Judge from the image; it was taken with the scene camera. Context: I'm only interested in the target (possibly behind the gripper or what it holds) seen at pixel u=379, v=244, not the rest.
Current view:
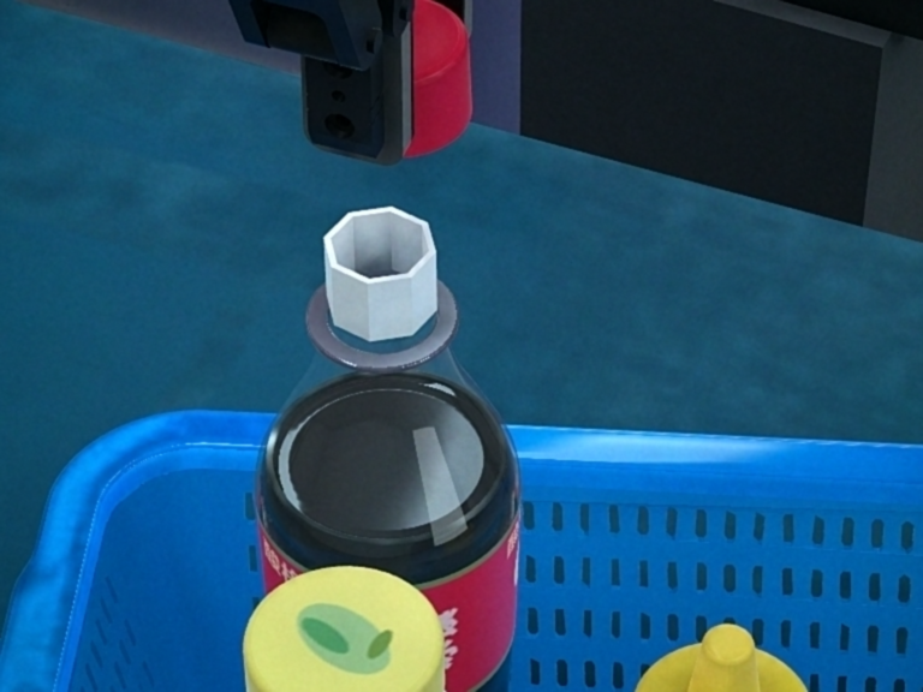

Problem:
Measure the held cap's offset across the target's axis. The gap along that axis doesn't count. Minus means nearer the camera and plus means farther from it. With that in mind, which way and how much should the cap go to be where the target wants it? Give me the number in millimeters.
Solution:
-7 mm
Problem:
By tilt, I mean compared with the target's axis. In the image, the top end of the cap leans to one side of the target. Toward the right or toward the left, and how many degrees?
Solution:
Toward the left, 2°
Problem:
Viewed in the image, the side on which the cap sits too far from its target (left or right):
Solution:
Right
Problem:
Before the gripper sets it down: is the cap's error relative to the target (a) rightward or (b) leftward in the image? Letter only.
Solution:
a
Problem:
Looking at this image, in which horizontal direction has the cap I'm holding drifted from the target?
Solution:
To the right.
